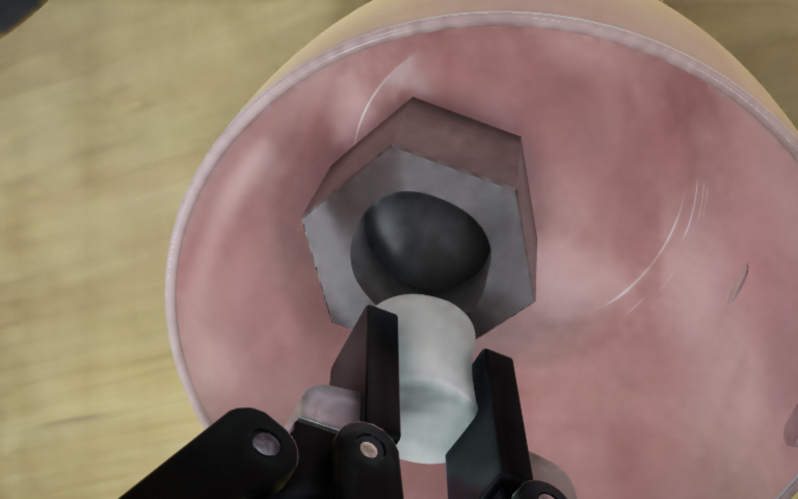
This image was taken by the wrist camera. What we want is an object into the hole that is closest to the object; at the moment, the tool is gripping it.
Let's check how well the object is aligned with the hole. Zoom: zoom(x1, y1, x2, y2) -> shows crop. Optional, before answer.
zoom(260, 140, 610, 490)
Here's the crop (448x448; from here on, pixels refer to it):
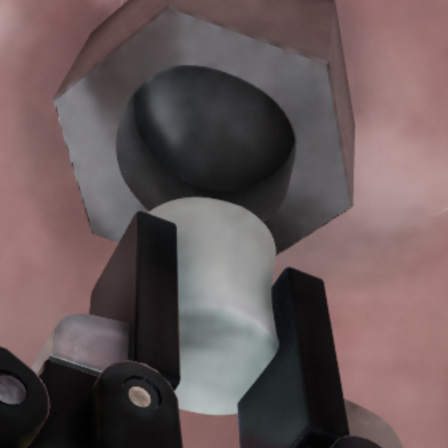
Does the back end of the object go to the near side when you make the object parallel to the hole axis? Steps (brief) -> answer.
If it were straight, the object would be seen about 35° from end-on
It's seen about 44° from end-on
Its back end leans 44 - 35 = 9° to the far side, so its leading end points to the near side
So: Yes
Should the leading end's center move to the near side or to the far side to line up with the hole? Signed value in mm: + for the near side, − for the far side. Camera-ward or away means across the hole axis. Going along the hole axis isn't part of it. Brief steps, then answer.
Leading end at [198, 248], hole at [202, 154]
Gap along the axis ≈ 6.4 mm
Pushed straight in, it lands at [203, 230]
Its miss has a component of 73.0 px to the far side
Scale that way ≈ 4.49 px/mm
Offset = 73.0 / 4.49 = 16.3 mm
So: 16.3
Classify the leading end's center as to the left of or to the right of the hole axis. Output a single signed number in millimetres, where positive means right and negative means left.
3.8
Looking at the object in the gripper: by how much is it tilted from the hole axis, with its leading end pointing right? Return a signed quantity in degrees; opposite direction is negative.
-9
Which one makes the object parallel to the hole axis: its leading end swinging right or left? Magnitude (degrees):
9° right
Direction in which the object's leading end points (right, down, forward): [0.03, -0.62, 0.78]
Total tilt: 12°
